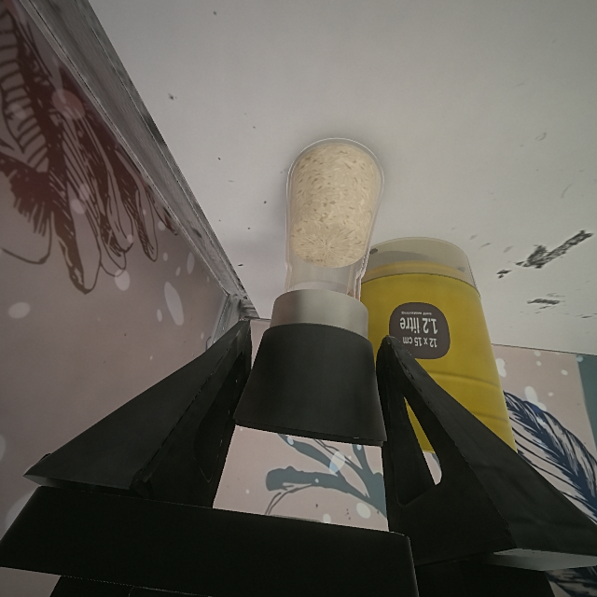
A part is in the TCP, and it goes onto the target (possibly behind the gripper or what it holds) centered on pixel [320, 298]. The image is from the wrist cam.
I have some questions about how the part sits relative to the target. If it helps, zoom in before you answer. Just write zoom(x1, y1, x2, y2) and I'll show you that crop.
zoom(180, 230, 450, 500)
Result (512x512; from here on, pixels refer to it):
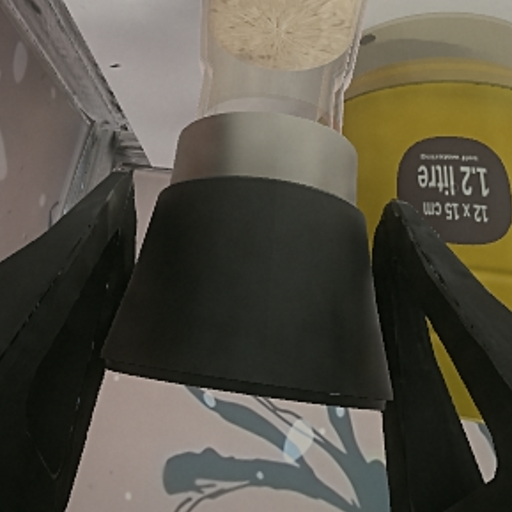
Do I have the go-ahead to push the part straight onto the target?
No. Shift the part 1.8 mm away from the camera. Then guide it straight on.
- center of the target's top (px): (267, 129)
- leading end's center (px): (265, 152)
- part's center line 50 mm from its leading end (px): (244, 358)
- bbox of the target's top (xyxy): [195, 92, 342, 158]
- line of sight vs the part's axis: 67.1 deg
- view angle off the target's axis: 64.2 deg
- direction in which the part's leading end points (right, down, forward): [0.13, -0.90, 0.42]
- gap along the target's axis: 7.5 mm
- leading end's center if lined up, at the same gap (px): (263, 154)
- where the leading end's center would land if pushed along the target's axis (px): (268, 127)
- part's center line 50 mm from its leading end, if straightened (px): (241, 358)
